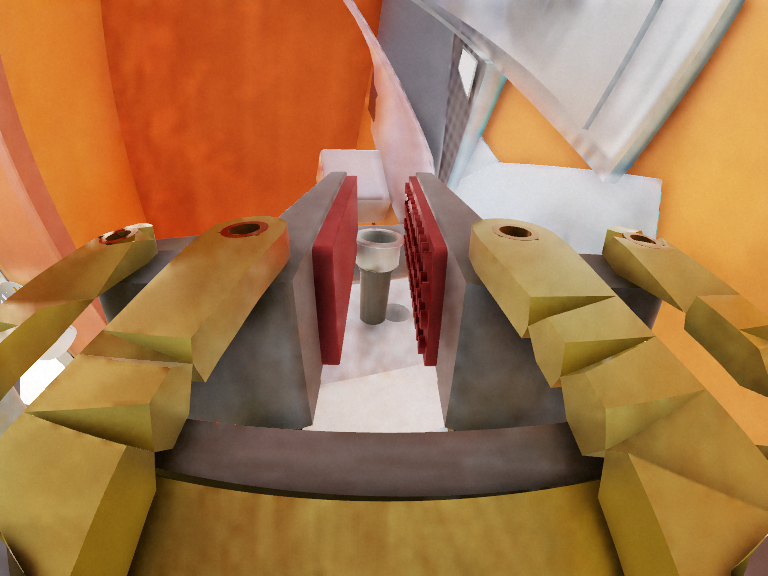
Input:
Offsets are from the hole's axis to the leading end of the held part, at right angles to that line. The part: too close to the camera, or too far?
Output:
Too close
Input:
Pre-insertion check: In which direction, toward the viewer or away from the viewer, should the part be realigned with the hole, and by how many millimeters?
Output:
Away from the viewer, 6.6 mm
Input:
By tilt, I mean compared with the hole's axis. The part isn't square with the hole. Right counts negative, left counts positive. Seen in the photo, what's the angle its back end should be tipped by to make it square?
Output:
-2°
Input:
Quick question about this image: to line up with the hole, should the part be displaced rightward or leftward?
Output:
It should be displaced rightward.
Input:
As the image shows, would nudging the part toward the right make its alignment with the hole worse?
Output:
No
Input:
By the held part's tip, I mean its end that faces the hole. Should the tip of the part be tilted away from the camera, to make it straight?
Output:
Yes
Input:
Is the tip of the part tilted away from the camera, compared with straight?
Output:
No
